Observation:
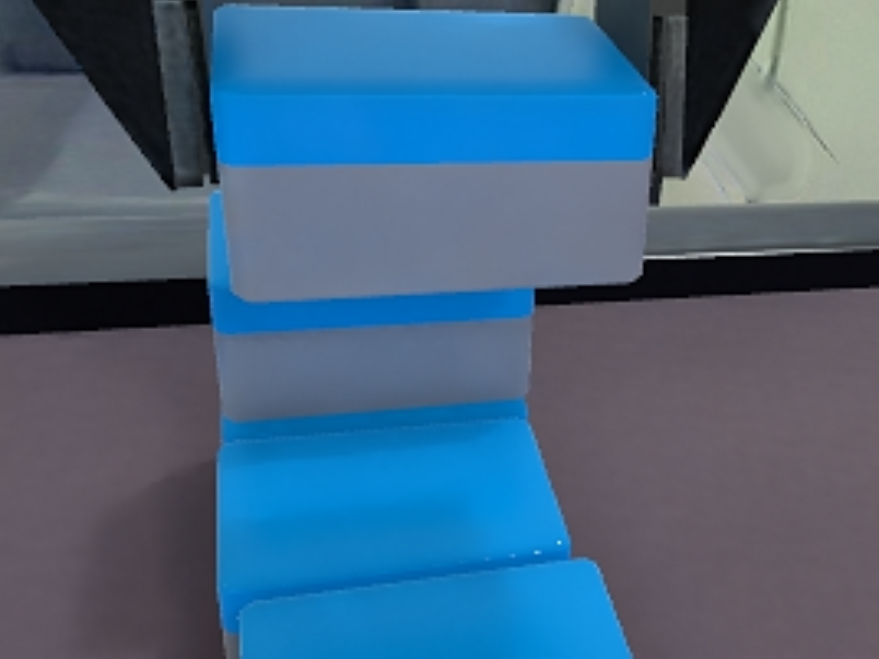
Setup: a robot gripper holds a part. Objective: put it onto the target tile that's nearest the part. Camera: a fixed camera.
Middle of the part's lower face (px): (432, 236)
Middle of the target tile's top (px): (391, 489)
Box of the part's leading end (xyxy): [232, 181, 646, 308]
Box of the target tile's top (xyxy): [215, 412, 575, 589]
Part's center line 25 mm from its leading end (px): (429, 57)
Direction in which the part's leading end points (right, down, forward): [-0.12, 0.85, 0.51]
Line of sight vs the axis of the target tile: 51°
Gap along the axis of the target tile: 46 mm
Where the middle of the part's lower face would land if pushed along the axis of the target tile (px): (431, 495)
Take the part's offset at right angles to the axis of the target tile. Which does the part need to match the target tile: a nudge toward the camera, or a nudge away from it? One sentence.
It needs a nudge away from the camera.
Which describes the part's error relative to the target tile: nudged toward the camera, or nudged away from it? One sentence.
It's nudged toward the camera.
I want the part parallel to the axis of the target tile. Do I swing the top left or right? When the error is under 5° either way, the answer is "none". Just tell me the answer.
none
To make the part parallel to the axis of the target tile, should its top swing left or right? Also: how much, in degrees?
Right, 1°
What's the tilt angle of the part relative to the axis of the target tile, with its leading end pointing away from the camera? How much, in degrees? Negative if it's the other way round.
-2
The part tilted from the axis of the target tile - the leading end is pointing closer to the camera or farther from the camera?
Closer
